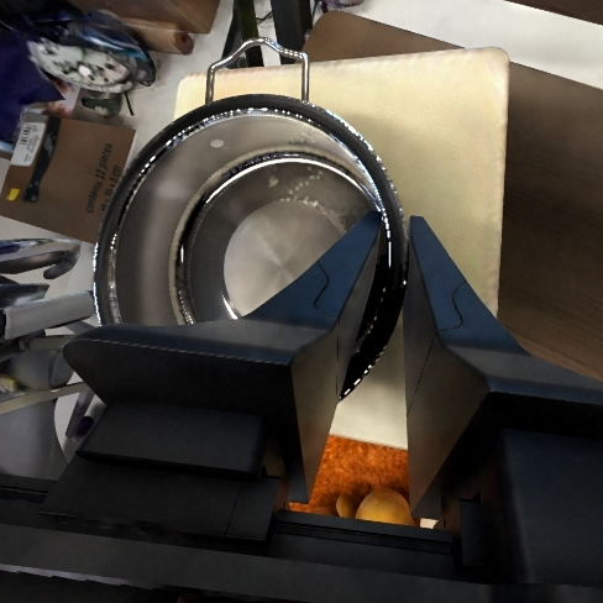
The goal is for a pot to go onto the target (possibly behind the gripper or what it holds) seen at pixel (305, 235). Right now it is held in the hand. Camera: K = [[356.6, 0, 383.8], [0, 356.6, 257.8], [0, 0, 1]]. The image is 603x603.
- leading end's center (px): (284, 265)
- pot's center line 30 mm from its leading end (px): (236, 257)
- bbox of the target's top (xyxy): [130, 43, 512, 468]
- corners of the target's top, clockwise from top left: (176, 72), (512, 43), (490, 468), (130, 399)
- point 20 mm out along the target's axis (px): (279, 225)
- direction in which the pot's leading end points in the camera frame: [0.19, 0.10, 0.98]
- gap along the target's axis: 9.6 mm
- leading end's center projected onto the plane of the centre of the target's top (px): (296, 267)
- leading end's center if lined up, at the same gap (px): (294, 231)
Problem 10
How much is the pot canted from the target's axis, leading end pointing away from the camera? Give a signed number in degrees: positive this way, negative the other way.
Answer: +3
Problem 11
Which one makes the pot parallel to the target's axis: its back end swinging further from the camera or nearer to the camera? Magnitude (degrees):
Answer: further, 3 deg
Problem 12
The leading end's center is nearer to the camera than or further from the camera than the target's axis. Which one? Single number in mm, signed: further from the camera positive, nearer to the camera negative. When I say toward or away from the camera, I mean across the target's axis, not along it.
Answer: +0.1
